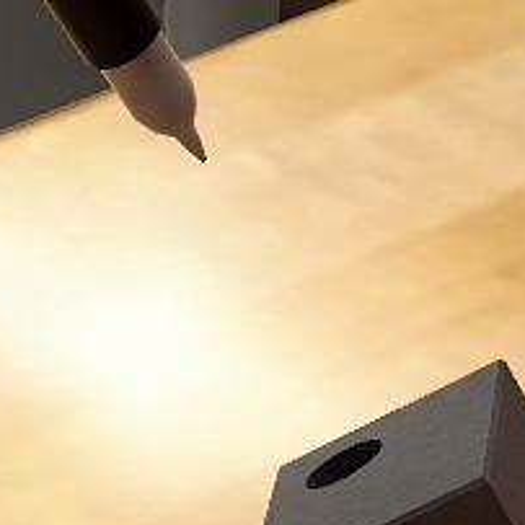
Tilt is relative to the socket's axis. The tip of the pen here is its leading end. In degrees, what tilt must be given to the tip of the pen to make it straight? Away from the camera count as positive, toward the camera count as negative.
-22°
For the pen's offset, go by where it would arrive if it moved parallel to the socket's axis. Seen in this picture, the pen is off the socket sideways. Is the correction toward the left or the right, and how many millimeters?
Toward the left, 2.9 mm
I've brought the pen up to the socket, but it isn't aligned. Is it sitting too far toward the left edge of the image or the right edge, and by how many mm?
The right edge, 2.9 mm
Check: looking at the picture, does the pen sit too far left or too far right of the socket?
Too far right
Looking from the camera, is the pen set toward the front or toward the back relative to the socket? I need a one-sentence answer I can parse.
It is set toward the front.
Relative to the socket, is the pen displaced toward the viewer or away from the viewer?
Toward the viewer
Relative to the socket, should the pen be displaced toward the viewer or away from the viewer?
Away from the viewer
